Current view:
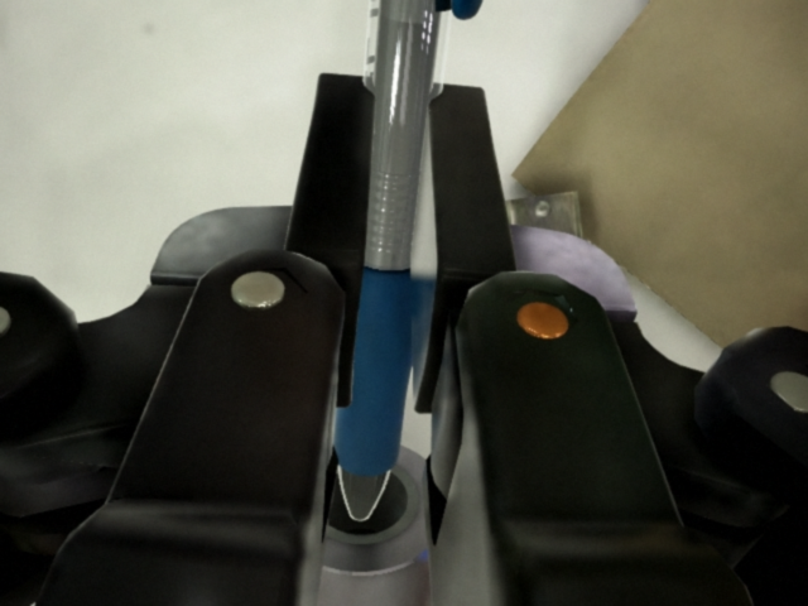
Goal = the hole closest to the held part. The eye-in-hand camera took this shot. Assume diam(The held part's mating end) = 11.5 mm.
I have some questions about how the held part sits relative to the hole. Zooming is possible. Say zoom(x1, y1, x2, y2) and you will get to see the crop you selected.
zoom(220, 256, 570, 606)
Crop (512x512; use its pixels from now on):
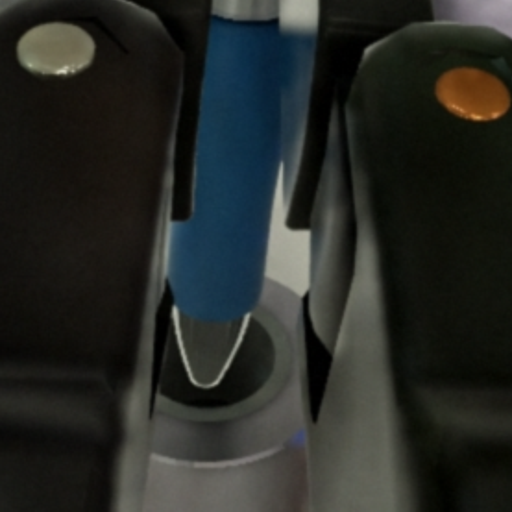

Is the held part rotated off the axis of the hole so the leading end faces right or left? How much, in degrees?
left, 3.2°

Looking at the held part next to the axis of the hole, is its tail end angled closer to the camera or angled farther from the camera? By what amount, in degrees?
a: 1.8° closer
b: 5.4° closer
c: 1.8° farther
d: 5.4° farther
a

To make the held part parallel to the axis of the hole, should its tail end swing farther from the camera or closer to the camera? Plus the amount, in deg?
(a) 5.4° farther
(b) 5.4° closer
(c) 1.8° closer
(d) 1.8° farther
d

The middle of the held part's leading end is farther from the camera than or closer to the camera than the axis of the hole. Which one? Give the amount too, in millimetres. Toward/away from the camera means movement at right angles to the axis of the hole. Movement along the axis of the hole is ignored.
closer, 4.0 mm

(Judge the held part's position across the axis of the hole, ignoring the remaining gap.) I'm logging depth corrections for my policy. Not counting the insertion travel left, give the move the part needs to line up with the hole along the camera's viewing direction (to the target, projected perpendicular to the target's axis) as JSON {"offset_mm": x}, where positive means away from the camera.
{"offset_mm": 4.0}
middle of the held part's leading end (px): [205, 375]
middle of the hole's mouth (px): [207, 353]
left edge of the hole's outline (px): [139, 352]
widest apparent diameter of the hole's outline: 136 px
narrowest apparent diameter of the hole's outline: 103 px
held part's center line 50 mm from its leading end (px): [241, 35]
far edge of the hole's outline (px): [209, 304]

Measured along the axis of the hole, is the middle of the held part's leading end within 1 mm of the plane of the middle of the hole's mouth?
yes
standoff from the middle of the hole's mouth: 0.4 mm
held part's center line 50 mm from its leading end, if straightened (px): [213, 25]
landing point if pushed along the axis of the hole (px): [205, 377]
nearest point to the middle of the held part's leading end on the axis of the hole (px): [207, 351]
